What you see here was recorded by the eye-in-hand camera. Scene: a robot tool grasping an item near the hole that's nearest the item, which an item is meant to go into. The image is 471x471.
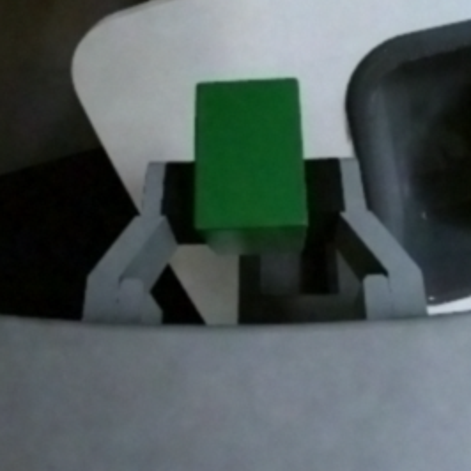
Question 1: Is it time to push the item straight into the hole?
Not yet. Swing the item's rear end 3° to the right and 16° further from the camera, pivoting on its leading end. Move the item 16 mm to the right and 4 mm further from the camera. Then guide it straight in.
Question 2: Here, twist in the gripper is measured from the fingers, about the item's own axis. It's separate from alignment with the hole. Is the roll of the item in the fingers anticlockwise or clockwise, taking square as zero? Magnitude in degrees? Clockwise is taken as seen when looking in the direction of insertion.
1° anticlockwise
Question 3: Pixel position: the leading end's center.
(256, 193)
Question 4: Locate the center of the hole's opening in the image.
(298, 244)
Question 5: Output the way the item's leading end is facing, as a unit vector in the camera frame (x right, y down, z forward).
[0.00, 0.37, 0.93]
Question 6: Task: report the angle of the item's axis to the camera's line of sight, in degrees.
17
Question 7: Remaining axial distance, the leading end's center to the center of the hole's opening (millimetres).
38 mm
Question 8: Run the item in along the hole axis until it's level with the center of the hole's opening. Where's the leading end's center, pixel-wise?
(254, 248)
